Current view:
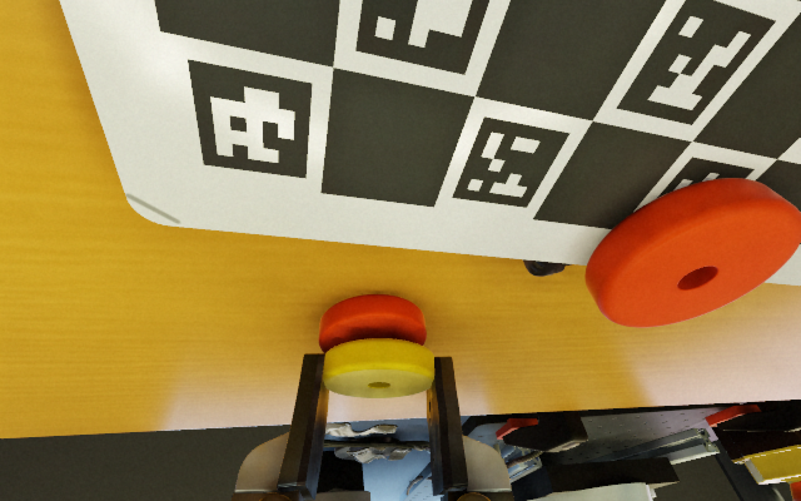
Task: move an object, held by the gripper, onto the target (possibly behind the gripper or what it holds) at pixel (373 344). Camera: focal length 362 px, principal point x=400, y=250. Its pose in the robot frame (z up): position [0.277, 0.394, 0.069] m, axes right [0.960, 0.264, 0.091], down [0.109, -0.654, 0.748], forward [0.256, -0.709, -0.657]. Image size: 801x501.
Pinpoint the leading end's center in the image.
x=379, y=357
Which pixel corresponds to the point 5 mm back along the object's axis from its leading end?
x=379, y=372
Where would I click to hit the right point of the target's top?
x=426, y=340
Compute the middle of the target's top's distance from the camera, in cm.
13.1 cm
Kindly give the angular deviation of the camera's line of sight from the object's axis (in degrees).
71
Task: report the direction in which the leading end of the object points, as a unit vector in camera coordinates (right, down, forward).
[-0.02, -0.82, 0.58]
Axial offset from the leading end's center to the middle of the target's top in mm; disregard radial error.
4.9 mm
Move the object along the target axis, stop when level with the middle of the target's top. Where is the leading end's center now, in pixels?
x=378, y=344
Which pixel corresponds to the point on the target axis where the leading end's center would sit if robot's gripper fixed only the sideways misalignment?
x=374, y=357
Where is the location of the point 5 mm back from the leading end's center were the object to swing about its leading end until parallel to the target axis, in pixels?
x=380, y=371
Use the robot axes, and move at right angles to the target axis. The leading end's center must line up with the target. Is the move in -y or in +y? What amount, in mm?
0.2 mm -y
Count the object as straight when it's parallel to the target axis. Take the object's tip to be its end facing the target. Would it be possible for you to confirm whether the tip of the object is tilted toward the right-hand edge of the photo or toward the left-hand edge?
It is tilted toward the right-hand edge.
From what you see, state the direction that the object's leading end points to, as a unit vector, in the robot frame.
[0.04, 0.12, -0.99]
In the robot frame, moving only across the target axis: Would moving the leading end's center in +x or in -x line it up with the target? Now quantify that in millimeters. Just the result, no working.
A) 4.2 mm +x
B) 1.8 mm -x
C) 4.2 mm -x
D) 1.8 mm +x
B
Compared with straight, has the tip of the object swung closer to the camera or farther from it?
closer
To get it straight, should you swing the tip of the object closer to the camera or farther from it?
farther
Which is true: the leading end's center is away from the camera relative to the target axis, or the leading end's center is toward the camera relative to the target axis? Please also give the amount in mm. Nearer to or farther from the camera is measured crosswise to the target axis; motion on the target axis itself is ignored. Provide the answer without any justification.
0.2 mm away
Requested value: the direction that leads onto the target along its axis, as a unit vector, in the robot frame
[0.00, 0.00, -1.00]
